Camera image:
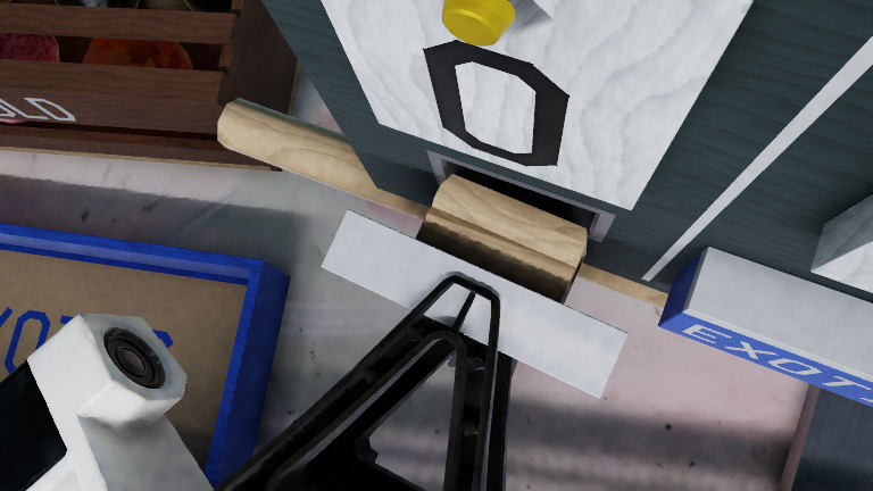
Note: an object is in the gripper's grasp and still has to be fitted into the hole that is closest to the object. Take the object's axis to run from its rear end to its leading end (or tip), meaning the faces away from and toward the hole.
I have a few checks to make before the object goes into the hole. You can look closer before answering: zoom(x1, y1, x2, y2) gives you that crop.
zoom(400, 60, 680, 340)
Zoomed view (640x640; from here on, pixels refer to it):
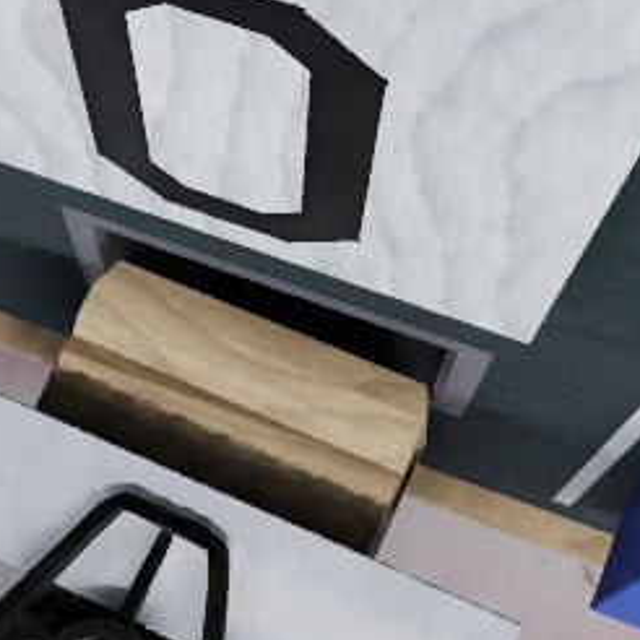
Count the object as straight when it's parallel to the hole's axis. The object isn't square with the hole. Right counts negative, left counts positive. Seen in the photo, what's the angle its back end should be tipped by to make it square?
-3°
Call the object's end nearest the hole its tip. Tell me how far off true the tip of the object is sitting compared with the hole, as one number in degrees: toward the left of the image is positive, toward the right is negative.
-3°
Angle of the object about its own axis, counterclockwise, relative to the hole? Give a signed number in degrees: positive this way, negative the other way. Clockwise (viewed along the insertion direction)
+3
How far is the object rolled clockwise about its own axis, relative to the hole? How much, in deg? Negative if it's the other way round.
-3
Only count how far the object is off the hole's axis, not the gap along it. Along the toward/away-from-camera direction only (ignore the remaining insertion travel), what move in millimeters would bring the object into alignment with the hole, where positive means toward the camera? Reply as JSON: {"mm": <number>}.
{"mm": -3.0}
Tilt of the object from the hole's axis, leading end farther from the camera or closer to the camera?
closer
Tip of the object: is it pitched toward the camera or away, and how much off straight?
Toward, 7°
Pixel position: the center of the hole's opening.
[270, 315]
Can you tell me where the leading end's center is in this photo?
[276, 333]
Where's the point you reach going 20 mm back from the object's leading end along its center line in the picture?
[204, 492]
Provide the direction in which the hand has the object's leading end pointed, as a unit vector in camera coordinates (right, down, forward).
[0.42, -0.91, 0.05]
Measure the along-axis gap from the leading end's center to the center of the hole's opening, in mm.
2.6
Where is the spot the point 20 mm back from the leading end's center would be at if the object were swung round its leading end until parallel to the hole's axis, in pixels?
[213, 493]
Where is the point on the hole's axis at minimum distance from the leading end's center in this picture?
[262, 335]
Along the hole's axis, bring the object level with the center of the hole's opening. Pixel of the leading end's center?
[284, 313]
